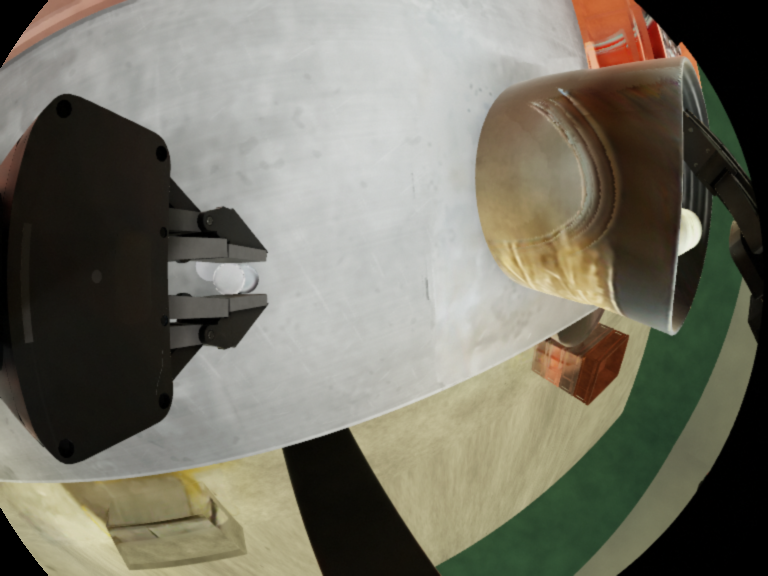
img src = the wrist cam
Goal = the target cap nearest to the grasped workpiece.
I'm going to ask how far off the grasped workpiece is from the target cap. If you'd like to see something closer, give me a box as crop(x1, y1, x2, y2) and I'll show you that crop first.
crop(170, 200, 280, 310)
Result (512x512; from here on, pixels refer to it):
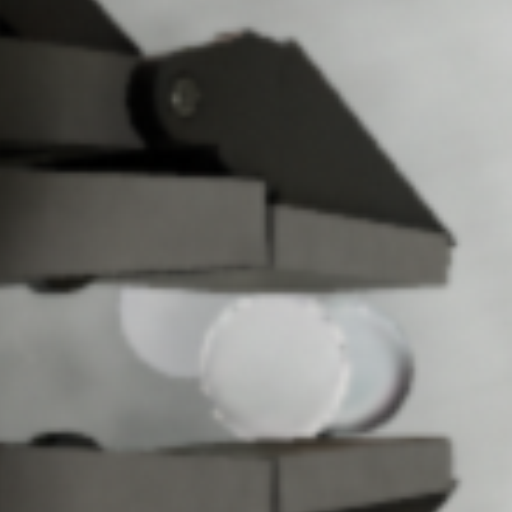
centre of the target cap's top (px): (345, 371)
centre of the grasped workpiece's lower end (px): (276, 367)
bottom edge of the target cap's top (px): (354, 438)
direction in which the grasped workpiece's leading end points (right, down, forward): [-0.47, -0.06, 0.88]
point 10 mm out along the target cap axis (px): (344, 390)
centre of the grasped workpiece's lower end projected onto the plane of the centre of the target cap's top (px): (283, 334)
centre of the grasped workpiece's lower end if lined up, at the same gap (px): (344, 407)
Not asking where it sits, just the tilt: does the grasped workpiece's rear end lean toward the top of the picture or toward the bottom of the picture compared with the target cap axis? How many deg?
Hard to tell from this view: somewhere between 32 degrees up and 1 degree up. A closer look or another angle would help.
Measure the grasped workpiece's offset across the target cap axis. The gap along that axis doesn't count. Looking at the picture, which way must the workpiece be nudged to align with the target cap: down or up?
Down
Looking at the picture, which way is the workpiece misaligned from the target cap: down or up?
Up
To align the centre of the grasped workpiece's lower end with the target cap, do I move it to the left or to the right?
right
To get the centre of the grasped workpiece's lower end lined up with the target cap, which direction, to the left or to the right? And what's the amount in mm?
right, 8 mm
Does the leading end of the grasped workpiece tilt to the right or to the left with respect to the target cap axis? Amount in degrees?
Hard to tell from this view: somewhere between 18 degrees left and 13 degrees right. A closer look or another angle would help.
